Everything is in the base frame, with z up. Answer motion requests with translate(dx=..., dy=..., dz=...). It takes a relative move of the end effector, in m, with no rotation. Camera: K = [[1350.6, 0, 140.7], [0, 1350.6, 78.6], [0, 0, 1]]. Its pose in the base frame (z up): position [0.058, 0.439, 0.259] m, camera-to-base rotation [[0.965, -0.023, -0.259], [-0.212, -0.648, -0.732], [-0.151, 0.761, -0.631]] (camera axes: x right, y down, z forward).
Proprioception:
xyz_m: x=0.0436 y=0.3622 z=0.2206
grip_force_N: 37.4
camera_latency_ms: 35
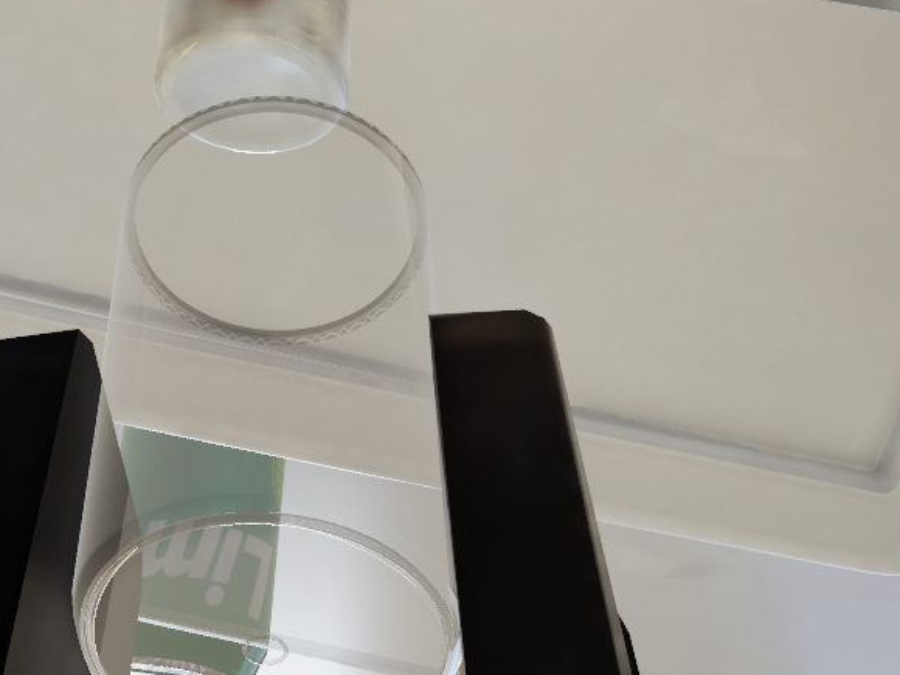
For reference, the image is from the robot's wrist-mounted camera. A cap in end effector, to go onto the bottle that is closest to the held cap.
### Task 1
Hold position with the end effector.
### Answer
translate(dx=0.0000, dy=0.0000, dz=0.0000)
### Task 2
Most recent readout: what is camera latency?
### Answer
35 ms
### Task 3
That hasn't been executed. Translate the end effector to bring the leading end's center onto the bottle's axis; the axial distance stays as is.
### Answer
translate(dx=-0.0031, dy=0.0005, dz=0.0000)
